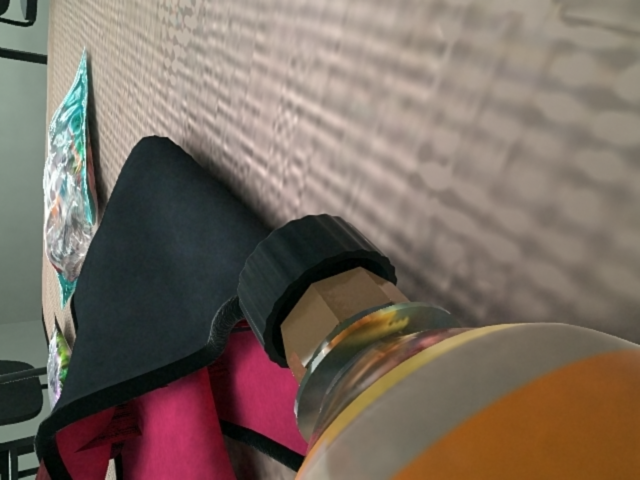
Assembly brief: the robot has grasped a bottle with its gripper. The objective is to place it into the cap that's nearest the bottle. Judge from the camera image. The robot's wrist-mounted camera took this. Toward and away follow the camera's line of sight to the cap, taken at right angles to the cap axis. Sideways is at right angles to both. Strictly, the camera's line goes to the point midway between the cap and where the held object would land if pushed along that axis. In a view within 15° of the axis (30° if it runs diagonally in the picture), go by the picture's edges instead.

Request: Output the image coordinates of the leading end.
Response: [340, 322]
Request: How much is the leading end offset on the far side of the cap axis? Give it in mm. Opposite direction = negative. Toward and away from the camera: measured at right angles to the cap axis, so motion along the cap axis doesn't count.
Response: 0
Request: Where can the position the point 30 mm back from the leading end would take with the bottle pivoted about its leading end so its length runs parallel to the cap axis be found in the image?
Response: [438, 448]
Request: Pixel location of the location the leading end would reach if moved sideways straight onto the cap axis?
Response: [340, 321]
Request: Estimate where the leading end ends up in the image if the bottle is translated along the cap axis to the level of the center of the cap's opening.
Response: [333, 314]
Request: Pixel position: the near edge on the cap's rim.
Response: [306, 278]
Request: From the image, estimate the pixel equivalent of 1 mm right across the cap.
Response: 4.9
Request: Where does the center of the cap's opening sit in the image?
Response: [334, 313]
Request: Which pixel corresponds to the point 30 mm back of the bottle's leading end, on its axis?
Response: [427, 443]
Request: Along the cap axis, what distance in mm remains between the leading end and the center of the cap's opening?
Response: 3 mm
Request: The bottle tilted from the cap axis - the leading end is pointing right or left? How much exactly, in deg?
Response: Right, 1.6°
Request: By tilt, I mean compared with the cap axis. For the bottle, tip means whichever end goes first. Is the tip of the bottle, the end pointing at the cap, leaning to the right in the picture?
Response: Yes
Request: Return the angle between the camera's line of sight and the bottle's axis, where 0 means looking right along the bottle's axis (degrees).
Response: 48.1°
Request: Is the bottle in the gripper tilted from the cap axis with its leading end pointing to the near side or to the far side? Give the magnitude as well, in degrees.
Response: Far side, 8.0°
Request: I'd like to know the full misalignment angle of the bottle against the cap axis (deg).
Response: 8.1°
